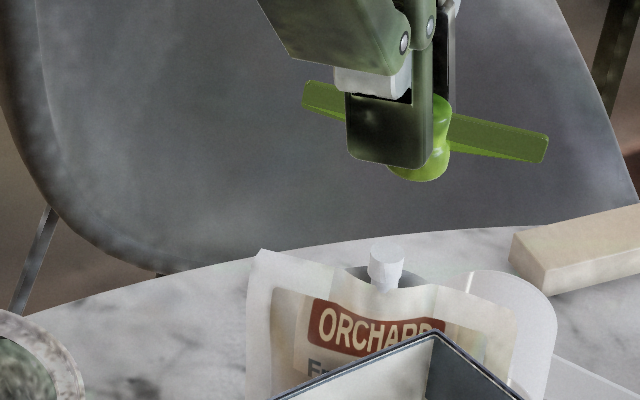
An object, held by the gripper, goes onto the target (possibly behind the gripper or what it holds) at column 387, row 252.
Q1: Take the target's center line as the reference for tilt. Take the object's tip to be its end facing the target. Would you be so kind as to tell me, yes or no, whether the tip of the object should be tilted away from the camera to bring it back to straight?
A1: No
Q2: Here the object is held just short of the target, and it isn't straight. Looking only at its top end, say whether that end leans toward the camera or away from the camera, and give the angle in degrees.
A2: Toward the camera, 3°
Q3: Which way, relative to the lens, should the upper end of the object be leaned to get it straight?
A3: Away from the lens
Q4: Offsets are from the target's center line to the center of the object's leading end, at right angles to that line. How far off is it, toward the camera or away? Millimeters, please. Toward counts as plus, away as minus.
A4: +2.5 mm
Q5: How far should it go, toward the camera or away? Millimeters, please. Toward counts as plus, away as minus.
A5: -2.5 mm
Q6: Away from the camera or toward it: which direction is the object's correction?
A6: Away from the camera.
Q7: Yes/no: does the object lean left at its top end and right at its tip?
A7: no
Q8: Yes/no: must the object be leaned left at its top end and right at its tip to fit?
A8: yes
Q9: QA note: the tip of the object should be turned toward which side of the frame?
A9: Right
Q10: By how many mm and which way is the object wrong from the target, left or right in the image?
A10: 2.9 mm right
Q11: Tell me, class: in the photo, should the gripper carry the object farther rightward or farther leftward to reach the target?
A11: It should carry it farther leftward.
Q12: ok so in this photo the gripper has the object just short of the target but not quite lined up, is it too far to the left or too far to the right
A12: too far to the right
